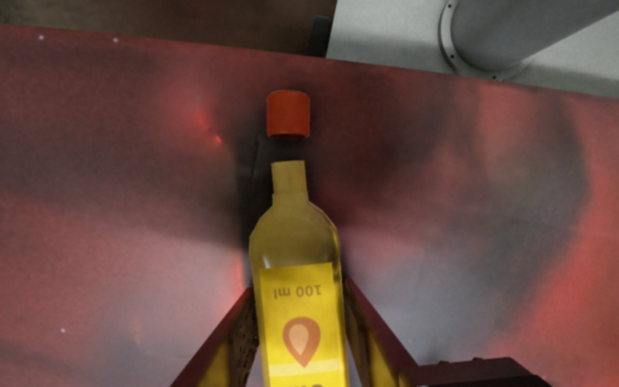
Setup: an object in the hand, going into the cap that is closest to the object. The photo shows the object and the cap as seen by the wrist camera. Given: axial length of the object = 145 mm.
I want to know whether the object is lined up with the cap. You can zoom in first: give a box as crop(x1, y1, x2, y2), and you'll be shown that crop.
crop(220, 60, 410, 250)
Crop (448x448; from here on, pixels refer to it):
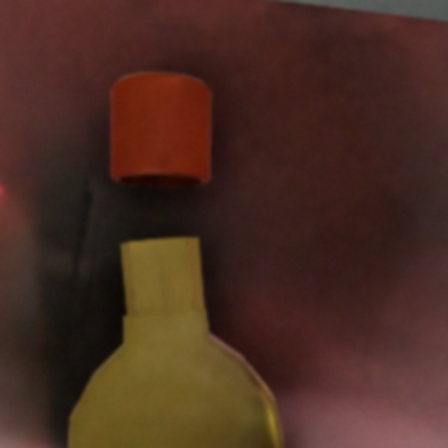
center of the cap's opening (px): [161, 181]
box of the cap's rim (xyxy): [119, 174, 202, 186]
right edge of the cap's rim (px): [203, 182]
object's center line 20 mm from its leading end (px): [168, 338]
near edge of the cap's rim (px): [161, 174]
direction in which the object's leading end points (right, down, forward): [-0.08, -0.99, -0.07]
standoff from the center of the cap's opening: 12.3 mm
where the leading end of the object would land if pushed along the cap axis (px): [159, 179]
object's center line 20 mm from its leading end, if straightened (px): [159, 338]
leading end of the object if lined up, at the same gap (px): [160, 241]

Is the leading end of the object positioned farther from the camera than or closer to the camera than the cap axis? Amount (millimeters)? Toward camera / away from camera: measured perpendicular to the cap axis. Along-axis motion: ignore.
Hard to tell from this view: probably between 9.0 mm closer and 3.0 mm farther. I'd look again from closer, or from another side.

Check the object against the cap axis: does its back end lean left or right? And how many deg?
5 degrees right
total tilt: 5 degrees
